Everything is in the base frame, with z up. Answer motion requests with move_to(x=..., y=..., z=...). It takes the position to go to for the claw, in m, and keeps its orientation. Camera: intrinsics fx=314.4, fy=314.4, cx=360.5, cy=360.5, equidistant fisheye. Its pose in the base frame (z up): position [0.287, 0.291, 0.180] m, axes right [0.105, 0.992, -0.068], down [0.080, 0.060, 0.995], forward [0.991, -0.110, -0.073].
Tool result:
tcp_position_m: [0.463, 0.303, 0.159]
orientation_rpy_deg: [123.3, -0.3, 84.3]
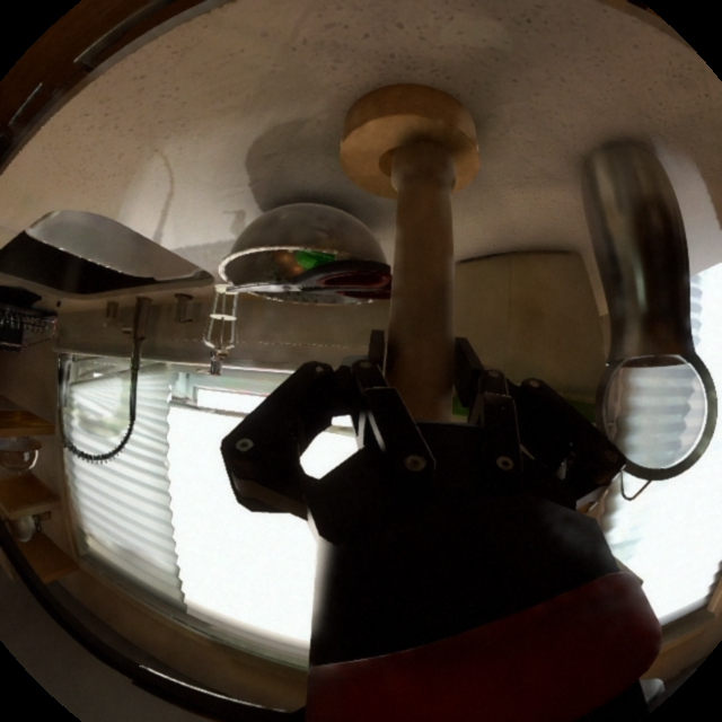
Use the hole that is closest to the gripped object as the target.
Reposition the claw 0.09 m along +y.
move_to(x=0.463, y=0.393, z=0.159)
